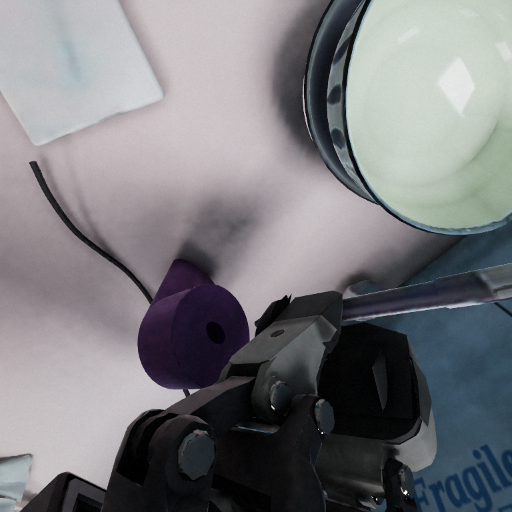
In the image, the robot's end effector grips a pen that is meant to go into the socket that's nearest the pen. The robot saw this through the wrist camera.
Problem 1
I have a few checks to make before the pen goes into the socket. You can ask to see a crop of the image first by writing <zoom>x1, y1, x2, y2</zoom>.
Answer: <zoom>170, 260, 270, 360</zoom>
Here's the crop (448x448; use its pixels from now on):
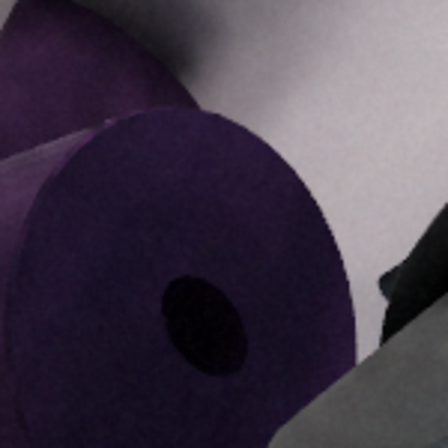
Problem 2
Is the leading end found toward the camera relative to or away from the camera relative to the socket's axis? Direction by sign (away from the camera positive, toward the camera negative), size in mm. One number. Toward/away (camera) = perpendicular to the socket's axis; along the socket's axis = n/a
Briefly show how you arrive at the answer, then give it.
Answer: Leading end at (391, 291), socket at (205, 326)
Gap along the axis ≈ 22.0 mm
Pushed straight in, it lands at (260, 317)
Its miss has a component of 55.4 px away from the camera
Scale that way ≈ 6.03 px/mm
Offset = 55.4 / 6.03 = 9.2 mm
Answer: 9.2
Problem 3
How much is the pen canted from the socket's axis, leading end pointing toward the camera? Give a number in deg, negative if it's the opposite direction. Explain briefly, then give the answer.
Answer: If it were straight, the pen would be seen about 50° from end-on
It's seen about 45° from end-on
Its rear end leans 50 - 45 = 5° toward the camera, so its leading end points away from the camera
Answer: -5
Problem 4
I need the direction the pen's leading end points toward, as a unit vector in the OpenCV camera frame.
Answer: [-0.70, 0.28, 0.66]
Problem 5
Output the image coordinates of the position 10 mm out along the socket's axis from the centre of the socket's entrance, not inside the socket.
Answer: (262, 314)
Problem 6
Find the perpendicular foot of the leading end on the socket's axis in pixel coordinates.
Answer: (337, 299)
